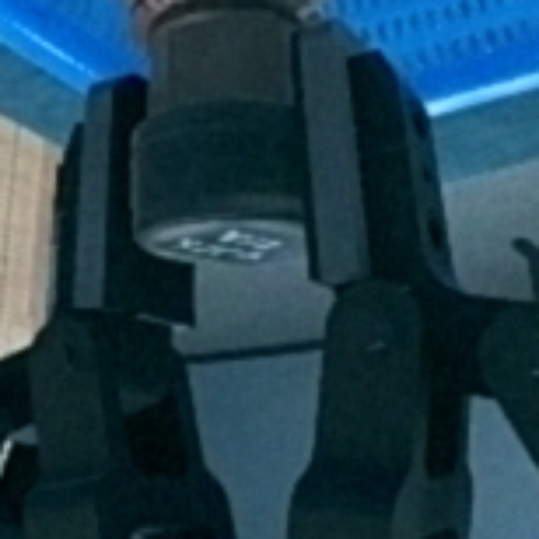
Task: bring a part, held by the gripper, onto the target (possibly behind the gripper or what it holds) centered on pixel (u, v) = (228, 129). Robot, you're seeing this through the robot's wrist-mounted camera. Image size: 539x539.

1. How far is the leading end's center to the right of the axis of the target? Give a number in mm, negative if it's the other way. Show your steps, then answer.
Leading end at x=233, y=138, target at x=228, y=129
Gap along the axis ≈ 3.0 mm
Pushed straight on, it lands at x=233, y=120
Its miss has a component of 5.2 px to the right
Scale that way ≈ 6.6 px/mm
Offset = 5.2 / 6.6 = 0.8 mm
Answer: 0.8
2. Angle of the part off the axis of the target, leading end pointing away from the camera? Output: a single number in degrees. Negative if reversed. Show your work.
If it were straight, the part would be seen about 68° from end-on
It's seen about 69° from end-on
Its back end leans 69 - 68 = 1° further from the camera, so its leading end points nearer to the camera
Answer: -1
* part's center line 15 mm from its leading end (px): x=236, y=235
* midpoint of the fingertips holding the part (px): x=237, y=111
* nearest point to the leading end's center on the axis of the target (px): x=228, y=147
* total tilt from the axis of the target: 1 deg
